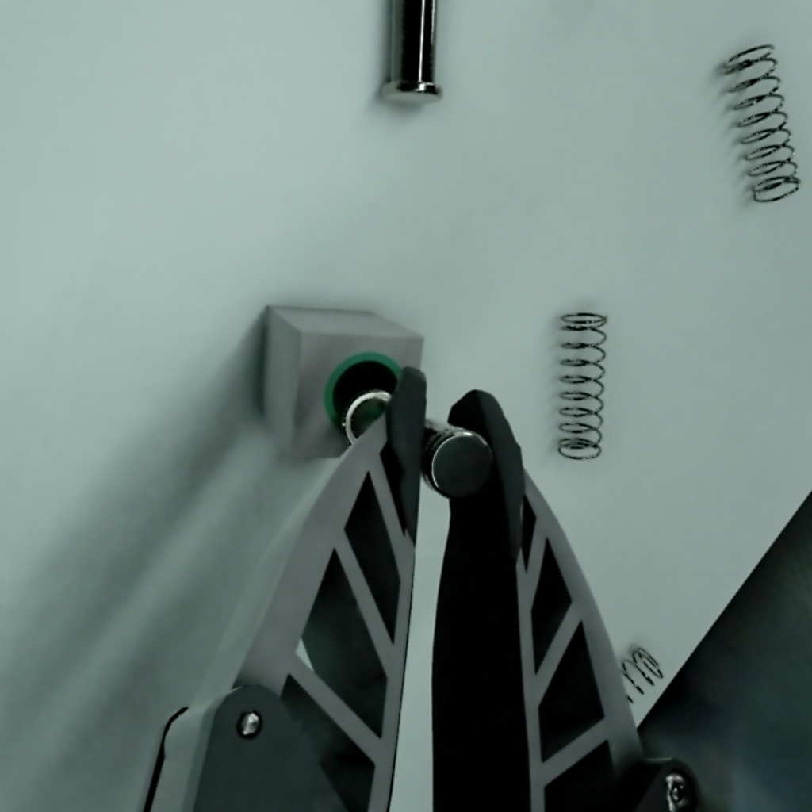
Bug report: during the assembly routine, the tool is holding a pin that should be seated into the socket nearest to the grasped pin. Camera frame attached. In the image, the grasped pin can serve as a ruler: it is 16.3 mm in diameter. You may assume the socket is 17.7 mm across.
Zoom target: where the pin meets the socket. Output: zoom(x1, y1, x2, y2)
zoom(280, 300, 560, 580)
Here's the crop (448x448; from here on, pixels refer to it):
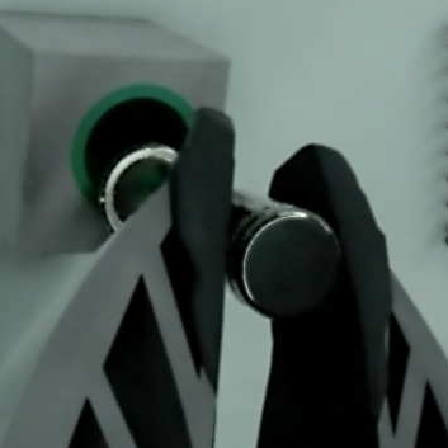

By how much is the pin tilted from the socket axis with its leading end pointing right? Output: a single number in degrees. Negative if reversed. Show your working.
Leading end at (147, 194)
50 mm back along its center line: (262, 251)
If it were straight, that would be at (298, 331)
The difference has a component of 34.7 px left
At about 8.12 px/mm, that's 34.7 / 8.12 = 4.3 mm
Its back end leans asin(4.3 / 50) = 5° that way, so its leading end points right
Answer: +5

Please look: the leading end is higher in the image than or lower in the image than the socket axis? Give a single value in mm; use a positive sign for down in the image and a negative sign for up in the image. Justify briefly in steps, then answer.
Leading end at (147, 194), socket at (138, 152)
Gap along the axis ≈ 2.5 mm
Pushed straight in, it lands at (142, 189)
Its miss has a component of 37.1 px down in the image
Scale that way ≈ 6.04 px/mm
Offset = 37.1 / 6.04 = 6.1 mm
Answer: +6.1

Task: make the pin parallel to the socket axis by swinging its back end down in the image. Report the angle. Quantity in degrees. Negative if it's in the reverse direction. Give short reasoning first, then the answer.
Leading end at (147, 194)
50 mm back along its center line: (262, 251)
If it were straight, that would be at (298, 331)
The difference has a component of 82.0 px up in the image
At about 8.15 px/mm, that's 82.0 / 8.15 = 10.1 mm
Its back end leans asin(10.1 / 50) = 12° that way, so its leading end points down in the image
Answer: +12

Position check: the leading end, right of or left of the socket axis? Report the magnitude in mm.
0.4 mm right
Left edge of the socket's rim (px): (84, 159)
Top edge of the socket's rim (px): (137, 97)
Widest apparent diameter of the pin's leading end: 105 px
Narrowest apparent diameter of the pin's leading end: 100 px
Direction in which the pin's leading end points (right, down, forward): [-0.30, -0.10, 0.95]
